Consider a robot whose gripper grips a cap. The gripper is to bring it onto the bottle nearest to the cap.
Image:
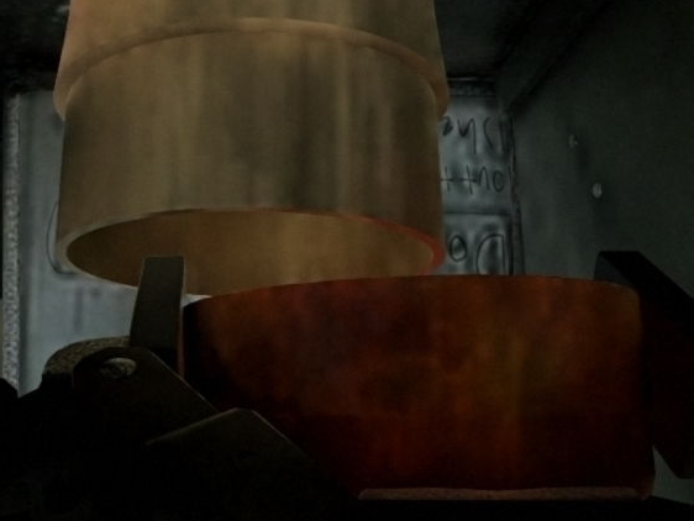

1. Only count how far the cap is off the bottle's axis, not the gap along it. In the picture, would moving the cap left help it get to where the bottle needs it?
Yes

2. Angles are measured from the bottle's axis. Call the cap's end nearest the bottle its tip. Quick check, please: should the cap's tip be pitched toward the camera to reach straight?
No

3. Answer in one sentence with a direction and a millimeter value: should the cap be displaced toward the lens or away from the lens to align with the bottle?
It should be displaced 2.5 mm away from the lens.

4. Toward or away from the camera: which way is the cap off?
Toward the camera

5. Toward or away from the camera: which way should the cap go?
Away from the camera
